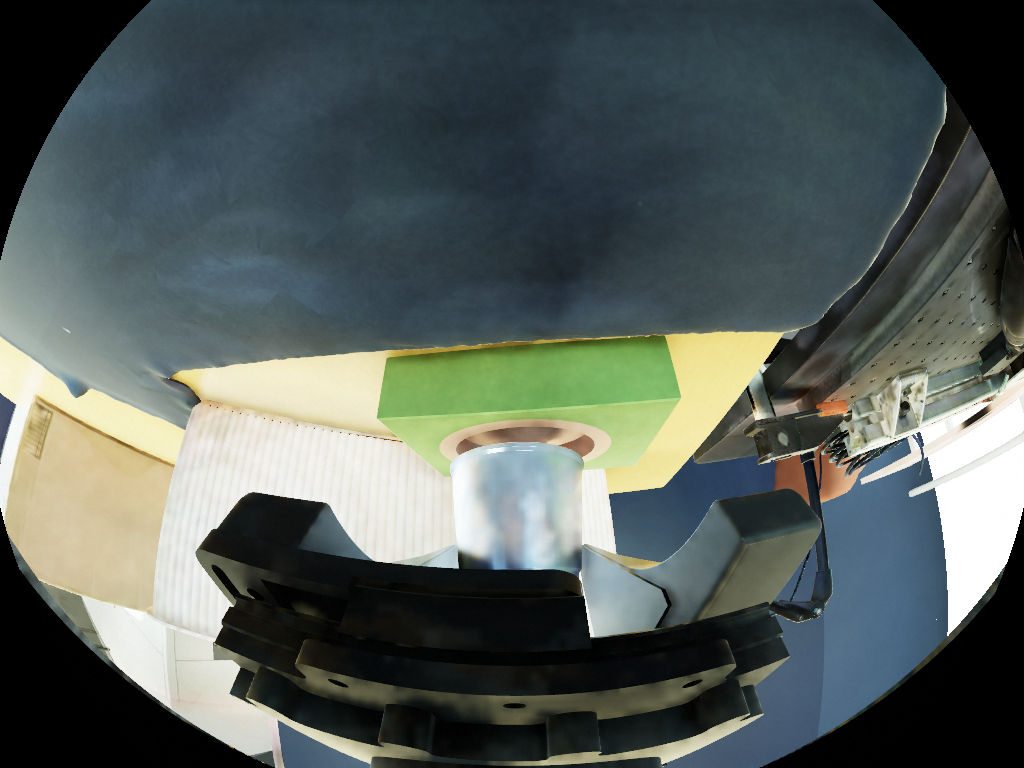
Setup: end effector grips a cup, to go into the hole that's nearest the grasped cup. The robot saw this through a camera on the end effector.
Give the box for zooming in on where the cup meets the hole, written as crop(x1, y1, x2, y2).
crop(350, 310, 670, 630)
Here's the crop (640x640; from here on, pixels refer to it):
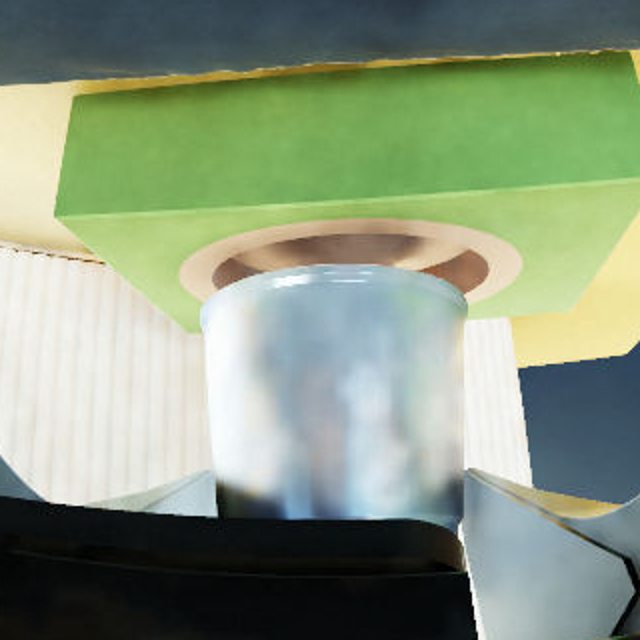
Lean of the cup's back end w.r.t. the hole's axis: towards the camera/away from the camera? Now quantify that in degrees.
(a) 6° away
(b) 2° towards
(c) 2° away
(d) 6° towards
d
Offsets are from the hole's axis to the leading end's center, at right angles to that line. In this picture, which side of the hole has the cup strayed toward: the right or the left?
It has strayed toward the left.
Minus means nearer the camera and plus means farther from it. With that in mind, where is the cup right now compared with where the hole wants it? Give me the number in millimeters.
-3.5 mm
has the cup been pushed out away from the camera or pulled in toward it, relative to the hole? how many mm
pulled in toward the camera, 3.5 mm
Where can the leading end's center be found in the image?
(334,317)
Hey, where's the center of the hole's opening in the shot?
(350,282)
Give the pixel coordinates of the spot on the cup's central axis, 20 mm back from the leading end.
(336,394)
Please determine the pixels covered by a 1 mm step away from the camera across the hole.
1.2
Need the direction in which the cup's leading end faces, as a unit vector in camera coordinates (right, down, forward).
[-0.03, -0.82, 0.57]
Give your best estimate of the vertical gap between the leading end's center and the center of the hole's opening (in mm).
10.2
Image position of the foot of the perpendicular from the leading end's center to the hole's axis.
(352,320)
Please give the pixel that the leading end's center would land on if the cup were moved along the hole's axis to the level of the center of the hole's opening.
(333,278)
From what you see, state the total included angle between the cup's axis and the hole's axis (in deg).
6
